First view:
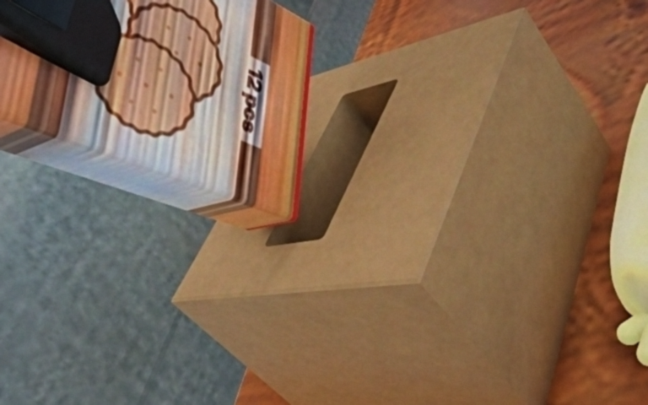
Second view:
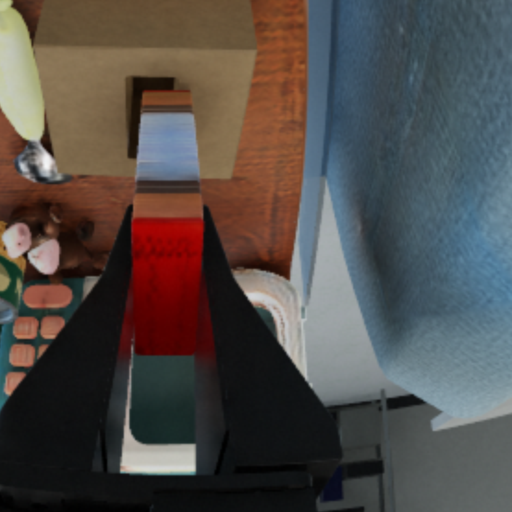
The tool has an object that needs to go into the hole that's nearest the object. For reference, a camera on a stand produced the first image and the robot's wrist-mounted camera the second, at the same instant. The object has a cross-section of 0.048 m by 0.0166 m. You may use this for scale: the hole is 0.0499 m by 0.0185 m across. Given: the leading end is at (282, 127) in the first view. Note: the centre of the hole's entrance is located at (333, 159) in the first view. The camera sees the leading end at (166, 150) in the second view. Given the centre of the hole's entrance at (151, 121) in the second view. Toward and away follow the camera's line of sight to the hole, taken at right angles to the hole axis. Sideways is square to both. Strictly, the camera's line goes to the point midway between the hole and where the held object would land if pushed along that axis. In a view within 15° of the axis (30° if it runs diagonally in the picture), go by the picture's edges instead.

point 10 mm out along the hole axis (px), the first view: (308, 130)
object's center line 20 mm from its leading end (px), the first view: (215, 96)
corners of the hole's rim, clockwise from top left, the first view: (343, 94), (399, 78), (322, 239), (263, 247)
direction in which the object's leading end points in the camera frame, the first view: [0.69, 0.27, 0.68]
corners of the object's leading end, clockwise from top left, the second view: (142, 89), (191, 89), (188, 204), (143, 204)
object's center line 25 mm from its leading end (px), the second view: (166, 188)
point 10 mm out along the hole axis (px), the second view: (150, 143)
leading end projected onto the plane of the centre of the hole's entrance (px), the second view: (167, 121)
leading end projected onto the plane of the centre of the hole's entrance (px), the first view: (315, 164)
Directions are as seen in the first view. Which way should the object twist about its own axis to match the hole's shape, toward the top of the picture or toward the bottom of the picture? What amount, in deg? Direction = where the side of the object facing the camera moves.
2 degrees down
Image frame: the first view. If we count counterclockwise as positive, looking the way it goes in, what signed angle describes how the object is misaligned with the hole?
2°
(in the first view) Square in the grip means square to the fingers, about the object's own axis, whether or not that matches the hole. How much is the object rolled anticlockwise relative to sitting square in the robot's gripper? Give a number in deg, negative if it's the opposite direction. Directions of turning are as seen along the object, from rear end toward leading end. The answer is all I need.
1
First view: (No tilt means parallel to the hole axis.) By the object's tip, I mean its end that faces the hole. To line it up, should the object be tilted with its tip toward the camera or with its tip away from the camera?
Tilt it 16° with its tip toward the camera.
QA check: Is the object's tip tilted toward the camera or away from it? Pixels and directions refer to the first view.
The tip is tilted 16° away from the camera.
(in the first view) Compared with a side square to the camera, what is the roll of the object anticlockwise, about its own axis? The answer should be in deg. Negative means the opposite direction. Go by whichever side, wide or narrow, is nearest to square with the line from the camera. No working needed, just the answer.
29
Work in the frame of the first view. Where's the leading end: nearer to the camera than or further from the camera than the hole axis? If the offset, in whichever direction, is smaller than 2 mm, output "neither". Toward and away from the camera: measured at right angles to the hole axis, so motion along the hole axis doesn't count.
further
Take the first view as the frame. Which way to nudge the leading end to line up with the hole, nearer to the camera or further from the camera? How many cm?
0.44 cm nearer
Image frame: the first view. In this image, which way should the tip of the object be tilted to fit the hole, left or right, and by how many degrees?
Left, 19 degrees
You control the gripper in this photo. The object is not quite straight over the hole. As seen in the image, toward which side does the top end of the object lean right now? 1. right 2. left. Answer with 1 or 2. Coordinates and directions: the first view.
2
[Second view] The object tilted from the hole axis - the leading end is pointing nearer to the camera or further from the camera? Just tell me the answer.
further
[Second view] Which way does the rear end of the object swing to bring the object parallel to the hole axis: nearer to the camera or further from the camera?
further
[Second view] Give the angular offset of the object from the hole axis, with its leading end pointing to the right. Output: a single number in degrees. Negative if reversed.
0
